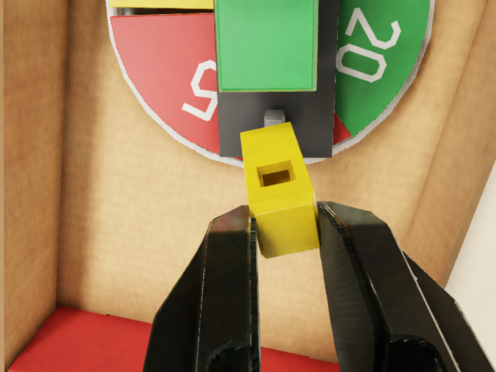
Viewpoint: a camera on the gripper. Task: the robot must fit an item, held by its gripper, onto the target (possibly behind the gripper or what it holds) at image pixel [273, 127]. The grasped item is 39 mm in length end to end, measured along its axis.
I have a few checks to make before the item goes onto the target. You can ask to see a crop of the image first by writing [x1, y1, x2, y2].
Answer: [200, 100, 320, 220]
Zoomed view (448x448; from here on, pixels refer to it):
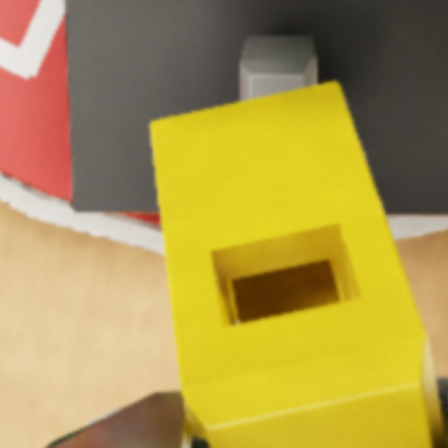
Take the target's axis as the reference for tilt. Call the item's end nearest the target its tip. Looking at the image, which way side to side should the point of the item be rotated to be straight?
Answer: Right
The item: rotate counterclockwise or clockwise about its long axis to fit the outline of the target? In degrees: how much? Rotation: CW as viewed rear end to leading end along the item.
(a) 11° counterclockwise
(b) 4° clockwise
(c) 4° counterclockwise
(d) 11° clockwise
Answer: d
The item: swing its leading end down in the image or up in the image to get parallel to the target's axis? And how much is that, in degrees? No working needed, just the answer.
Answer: Down, 10°
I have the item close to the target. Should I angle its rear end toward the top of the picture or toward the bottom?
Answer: Top
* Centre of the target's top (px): (276, 102)
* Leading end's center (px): (261, 183)
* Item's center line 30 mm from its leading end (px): (312, 406)
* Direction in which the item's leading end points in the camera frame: [-0.06, -0.51, 0.86]
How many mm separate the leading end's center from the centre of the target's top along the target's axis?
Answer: Unclear from nearly end-on: probably 21 to 37 mm. A look from the side would help.
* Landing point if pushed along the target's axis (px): (273, 107)
